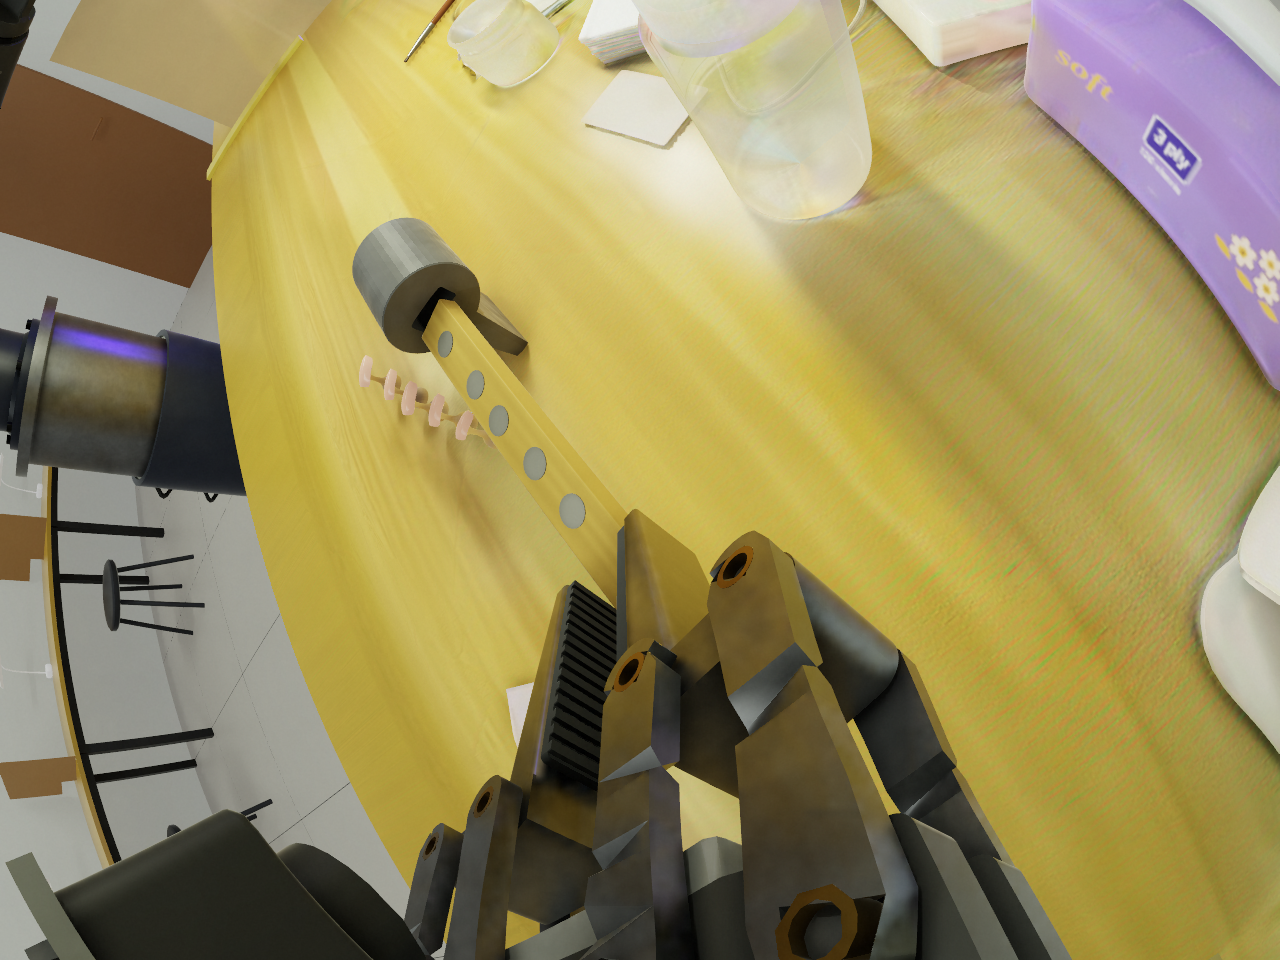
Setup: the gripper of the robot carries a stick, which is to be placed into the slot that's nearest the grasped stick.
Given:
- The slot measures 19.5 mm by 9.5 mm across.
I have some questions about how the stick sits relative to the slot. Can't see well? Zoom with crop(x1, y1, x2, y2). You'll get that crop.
crop(350, 230, 540, 420)
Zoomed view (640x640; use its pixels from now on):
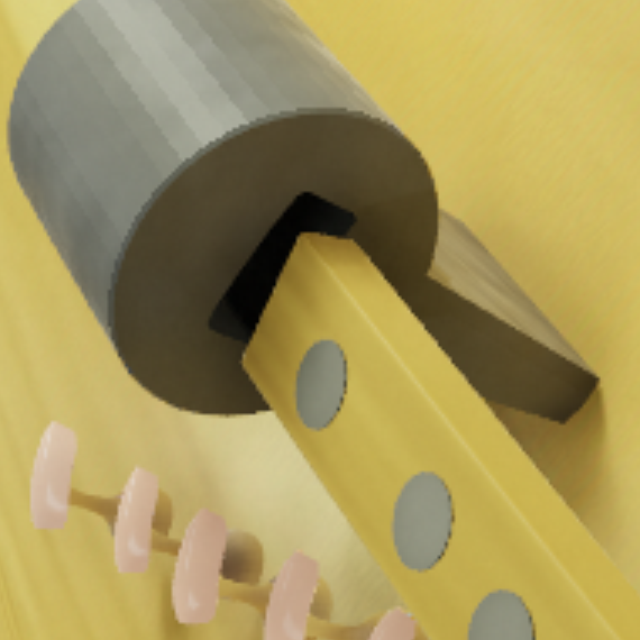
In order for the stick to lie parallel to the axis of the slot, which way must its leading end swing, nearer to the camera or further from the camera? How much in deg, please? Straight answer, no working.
2° nearer
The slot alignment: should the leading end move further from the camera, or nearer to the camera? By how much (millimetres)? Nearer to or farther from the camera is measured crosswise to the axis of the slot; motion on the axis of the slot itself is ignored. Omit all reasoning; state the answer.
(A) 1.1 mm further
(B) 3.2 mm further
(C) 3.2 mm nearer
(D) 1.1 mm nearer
C
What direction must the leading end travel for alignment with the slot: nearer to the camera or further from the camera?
nearer
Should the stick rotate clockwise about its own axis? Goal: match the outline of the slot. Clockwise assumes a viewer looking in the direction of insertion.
yes
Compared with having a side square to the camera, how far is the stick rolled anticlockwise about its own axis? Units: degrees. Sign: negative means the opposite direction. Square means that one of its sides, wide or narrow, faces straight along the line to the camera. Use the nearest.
36
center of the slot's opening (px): [280, 270]
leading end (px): [296, 300]
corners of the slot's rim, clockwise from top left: [300, 187], [359, 216], [262, 349], [201, 326]
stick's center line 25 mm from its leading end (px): [385, 423]
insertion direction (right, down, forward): [-0.61, -0.70, 0.37]
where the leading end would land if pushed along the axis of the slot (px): [288, 290]
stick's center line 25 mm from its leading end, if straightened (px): [389, 427]
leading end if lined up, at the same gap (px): [287, 281]
